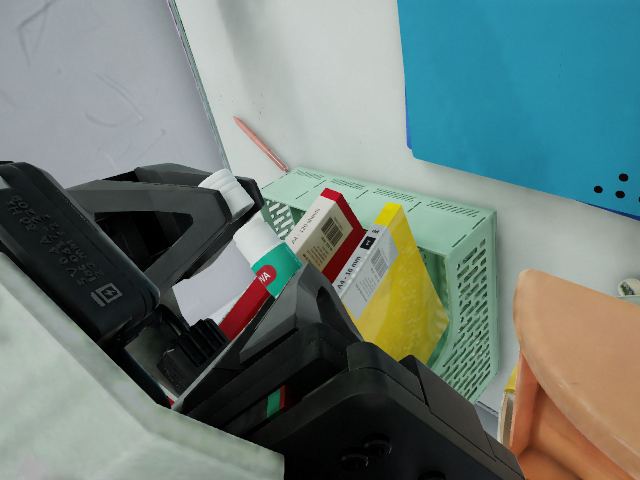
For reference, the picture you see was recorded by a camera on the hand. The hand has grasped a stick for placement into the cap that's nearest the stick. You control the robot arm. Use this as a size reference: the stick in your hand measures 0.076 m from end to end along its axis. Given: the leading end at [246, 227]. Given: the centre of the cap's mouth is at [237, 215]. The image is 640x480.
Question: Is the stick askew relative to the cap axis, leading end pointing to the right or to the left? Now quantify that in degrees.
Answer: 0°

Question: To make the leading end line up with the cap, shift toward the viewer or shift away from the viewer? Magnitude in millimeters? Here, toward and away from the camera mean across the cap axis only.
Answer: Can't tell exactly from this view: probably between 2.0 mm away and 15.0 mm away. A closer look or another angle would help.

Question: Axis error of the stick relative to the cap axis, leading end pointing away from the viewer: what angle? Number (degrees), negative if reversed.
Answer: 5

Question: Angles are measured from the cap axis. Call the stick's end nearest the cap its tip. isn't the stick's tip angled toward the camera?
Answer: no

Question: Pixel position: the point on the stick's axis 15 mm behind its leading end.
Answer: [266, 253]

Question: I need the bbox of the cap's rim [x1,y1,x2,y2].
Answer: [222, 203, 253, 227]

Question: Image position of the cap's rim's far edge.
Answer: [239, 217]

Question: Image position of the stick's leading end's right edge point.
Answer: [260, 216]

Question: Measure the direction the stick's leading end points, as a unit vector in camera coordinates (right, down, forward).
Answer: [-0.62, -0.78, 0.07]

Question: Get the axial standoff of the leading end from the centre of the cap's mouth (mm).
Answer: 7.3

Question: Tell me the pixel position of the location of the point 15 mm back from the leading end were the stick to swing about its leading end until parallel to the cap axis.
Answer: [266, 253]

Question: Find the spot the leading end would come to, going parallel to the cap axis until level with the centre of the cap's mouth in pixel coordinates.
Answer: [236, 214]

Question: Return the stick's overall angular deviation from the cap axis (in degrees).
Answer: 5

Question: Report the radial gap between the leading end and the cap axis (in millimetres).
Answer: 4.8
